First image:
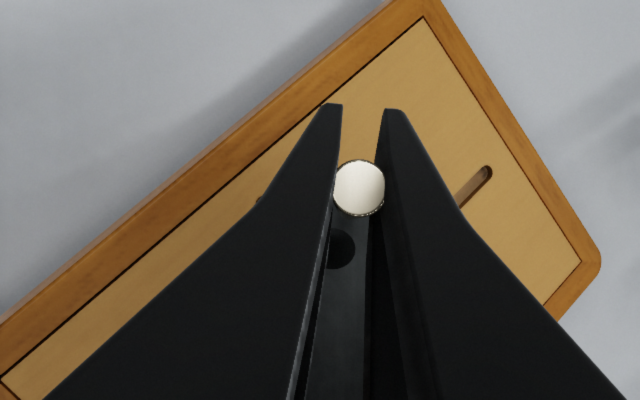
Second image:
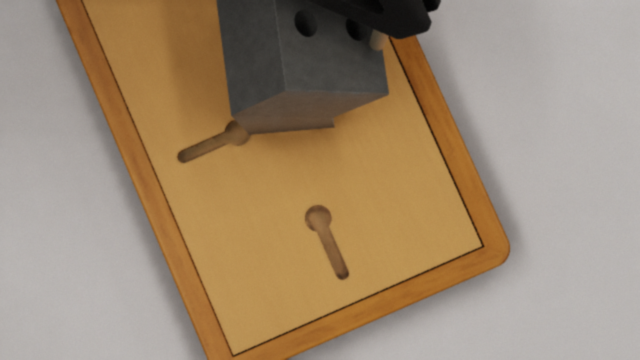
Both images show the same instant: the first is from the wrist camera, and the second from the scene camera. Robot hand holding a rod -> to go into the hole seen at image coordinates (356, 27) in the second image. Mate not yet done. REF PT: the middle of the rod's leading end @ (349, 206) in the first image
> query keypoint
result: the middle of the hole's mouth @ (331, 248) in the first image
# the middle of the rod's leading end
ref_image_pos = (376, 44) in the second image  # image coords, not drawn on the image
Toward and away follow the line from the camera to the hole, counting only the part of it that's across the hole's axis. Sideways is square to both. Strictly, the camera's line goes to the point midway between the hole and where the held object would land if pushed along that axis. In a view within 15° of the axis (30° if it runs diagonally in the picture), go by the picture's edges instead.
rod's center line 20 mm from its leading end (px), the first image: (353, 199)
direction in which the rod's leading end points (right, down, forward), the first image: [0.02, 0.07, 1.00]
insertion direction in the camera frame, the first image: [0.00, 0.55, 0.83]
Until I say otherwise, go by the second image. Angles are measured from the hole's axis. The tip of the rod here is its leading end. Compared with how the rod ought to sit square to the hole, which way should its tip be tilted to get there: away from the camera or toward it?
Toward it
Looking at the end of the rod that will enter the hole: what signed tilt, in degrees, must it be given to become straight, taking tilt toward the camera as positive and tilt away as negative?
18°
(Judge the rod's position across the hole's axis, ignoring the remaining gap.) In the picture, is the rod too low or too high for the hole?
It's too low in the picture.
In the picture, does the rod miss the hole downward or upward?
It misses downward in the picture.
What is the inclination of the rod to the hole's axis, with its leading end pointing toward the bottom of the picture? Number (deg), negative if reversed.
24
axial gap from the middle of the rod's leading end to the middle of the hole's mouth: 4 mm
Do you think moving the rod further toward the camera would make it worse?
No
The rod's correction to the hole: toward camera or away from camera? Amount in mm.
Toward camera, 2 mm.
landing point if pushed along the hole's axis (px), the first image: (348, 216)
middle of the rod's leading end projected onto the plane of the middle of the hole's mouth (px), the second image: (369, 47)
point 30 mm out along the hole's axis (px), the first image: (335, 153)
